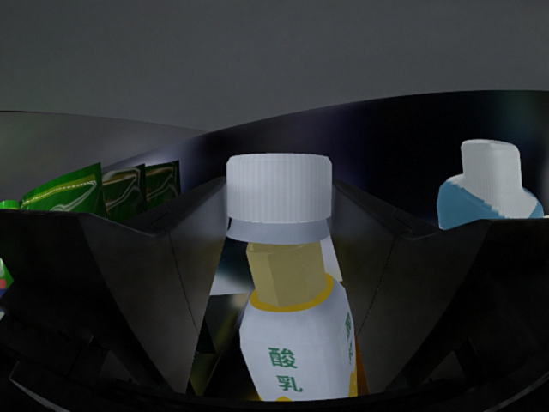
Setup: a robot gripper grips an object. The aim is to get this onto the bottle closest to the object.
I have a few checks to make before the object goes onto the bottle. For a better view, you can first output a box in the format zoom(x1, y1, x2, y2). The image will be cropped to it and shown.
zoom(180, 60, 410, 290)
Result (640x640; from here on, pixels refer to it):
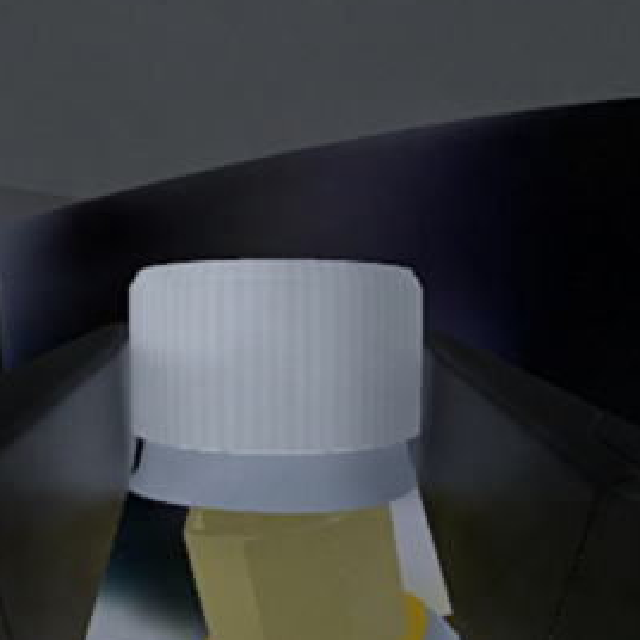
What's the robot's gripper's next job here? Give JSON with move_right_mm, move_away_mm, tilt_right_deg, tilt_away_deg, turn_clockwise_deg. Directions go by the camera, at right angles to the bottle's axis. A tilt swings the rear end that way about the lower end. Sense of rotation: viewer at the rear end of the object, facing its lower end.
{"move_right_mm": 0.5, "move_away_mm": 11.7, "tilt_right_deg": -11, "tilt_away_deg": -4, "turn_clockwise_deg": 0}
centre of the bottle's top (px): (283, 499)
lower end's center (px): (275, 477)
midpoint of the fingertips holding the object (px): (263, 364)
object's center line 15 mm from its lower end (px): (275, 361)
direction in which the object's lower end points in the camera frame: [0.00, 0.99, 0.11]
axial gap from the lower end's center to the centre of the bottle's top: 6.7 mm
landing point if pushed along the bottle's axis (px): (285, 525)
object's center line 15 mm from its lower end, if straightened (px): (252, 364)
